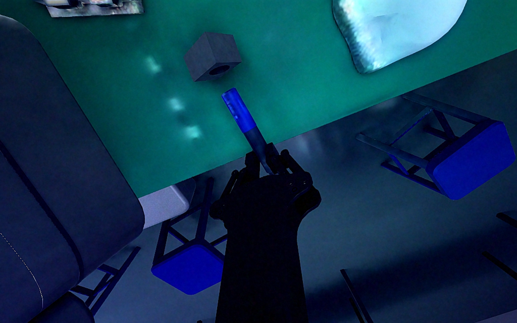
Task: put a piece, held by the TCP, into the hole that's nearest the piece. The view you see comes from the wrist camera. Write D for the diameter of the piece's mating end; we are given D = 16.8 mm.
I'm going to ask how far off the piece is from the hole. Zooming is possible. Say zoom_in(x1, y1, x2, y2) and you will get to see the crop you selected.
zoom_in(160, 40, 280, 160)
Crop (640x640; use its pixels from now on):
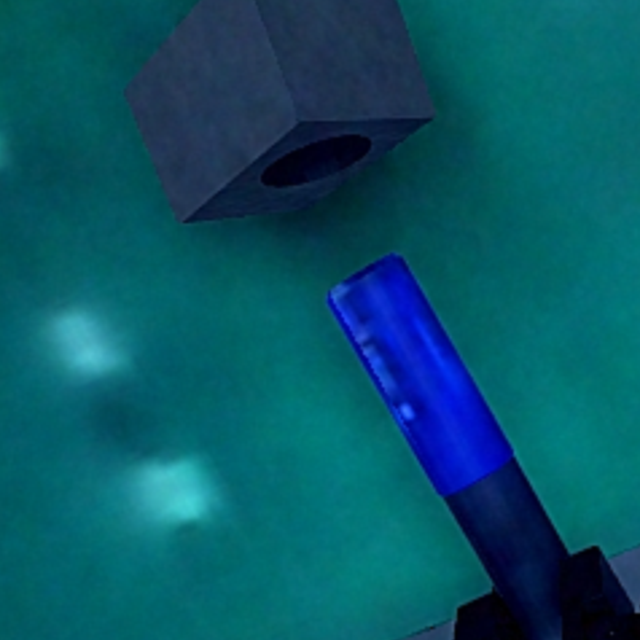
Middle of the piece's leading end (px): (360, 273)
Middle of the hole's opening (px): (316, 162)
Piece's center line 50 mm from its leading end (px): (495, 506)
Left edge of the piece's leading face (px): (322, 296)
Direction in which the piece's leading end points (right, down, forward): [-0.49, -0.81, -0.33]
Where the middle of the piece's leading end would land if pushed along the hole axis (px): (320, 164)
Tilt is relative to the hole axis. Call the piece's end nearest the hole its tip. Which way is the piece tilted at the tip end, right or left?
Left
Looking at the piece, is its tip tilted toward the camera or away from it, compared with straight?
toward
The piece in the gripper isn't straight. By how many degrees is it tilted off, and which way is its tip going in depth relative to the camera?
6°, tip toward the camera
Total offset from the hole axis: 2 mm
